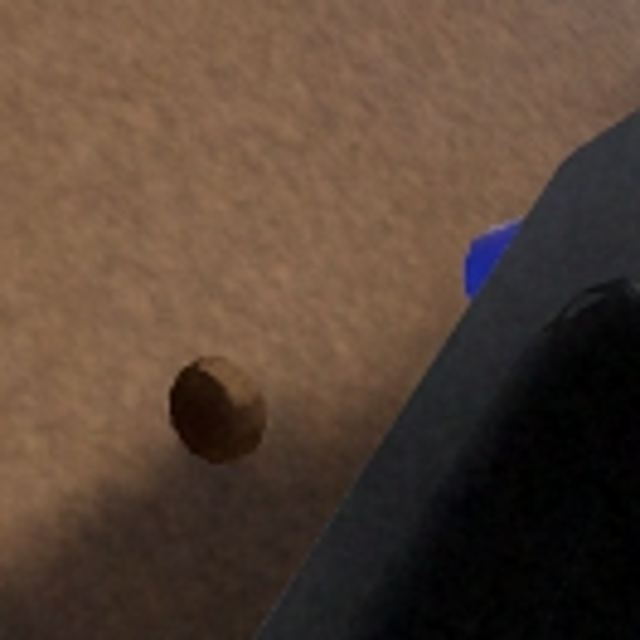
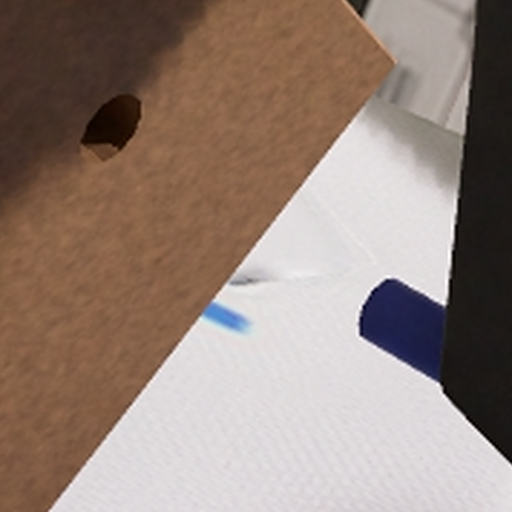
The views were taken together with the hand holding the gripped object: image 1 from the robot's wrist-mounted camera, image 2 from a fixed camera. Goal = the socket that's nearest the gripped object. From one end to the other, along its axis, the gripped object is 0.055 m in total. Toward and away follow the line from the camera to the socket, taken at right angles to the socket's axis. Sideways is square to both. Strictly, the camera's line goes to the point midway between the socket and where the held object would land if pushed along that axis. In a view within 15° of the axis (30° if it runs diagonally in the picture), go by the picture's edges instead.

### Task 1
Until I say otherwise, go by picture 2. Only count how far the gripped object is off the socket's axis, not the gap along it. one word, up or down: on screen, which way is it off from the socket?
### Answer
up
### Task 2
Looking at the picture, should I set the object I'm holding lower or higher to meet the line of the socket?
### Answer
lower
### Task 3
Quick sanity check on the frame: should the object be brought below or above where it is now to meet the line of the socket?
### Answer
Below
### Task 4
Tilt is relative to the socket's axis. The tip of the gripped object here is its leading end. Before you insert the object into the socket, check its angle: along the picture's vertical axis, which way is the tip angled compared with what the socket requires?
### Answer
Down
